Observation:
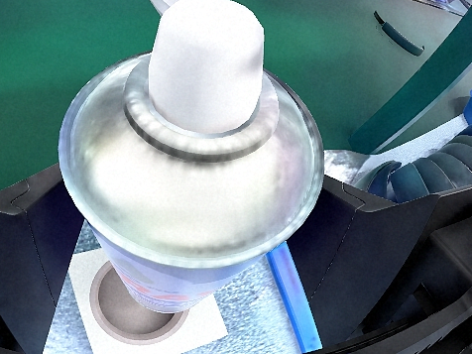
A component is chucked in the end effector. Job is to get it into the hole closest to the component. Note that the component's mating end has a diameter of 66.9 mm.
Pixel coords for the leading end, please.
(168, 268)
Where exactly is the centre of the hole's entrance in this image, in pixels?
(140, 298)
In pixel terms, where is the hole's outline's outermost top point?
(141, 255)
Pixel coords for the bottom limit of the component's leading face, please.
(169, 313)
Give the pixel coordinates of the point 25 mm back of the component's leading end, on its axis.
(170, 261)
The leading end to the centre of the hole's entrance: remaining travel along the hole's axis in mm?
Can't tell exactly when looking along the axis: roughly 8 to 32 mm. A side view would help.
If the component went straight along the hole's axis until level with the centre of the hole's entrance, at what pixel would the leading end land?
(166, 269)
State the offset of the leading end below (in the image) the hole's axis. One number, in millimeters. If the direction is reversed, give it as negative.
-22.7
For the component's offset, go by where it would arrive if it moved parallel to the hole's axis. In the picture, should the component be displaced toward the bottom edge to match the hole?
Yes
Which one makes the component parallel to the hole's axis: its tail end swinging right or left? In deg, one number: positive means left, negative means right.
-5.7
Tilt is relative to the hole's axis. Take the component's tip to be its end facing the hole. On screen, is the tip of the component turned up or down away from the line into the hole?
down
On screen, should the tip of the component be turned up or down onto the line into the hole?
up
